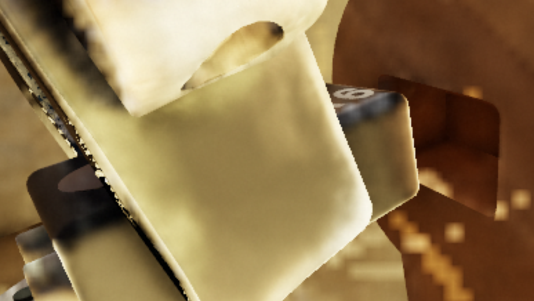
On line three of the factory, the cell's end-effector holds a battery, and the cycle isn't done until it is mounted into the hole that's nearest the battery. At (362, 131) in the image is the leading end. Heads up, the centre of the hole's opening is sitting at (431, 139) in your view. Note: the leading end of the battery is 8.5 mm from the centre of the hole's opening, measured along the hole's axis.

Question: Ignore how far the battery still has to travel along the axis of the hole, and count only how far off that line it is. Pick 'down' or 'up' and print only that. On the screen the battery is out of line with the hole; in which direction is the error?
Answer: up
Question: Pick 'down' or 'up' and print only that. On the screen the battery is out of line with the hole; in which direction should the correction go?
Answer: down
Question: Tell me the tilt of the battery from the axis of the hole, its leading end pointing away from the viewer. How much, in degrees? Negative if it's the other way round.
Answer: 3
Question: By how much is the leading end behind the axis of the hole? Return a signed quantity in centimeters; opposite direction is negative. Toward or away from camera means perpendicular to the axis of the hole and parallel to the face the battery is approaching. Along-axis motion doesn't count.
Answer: 0.59
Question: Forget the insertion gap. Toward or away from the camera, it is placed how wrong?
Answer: Too far away from the camera
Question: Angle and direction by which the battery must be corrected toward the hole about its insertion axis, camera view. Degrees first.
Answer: 5° clockwise
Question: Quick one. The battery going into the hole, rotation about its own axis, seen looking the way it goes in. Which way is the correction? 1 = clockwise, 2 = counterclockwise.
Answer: 1
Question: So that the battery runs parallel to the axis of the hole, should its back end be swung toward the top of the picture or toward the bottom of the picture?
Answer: up
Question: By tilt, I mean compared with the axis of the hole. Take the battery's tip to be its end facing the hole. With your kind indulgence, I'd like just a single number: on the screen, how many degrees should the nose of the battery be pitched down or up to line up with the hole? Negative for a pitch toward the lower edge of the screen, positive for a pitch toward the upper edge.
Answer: -4°
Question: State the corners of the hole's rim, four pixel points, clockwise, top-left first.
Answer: (376, 71), (500, 104), (496, 220), (382, 164)
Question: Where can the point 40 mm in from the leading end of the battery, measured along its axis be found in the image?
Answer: (110, 244)
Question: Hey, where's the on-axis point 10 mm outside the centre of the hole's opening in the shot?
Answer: (384, 158)
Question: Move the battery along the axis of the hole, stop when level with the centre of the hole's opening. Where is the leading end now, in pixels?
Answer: (400, 118)
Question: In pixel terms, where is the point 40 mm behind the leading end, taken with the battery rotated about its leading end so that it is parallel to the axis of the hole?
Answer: (100, 223)
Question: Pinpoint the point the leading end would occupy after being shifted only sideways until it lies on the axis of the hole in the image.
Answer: (392, 155)
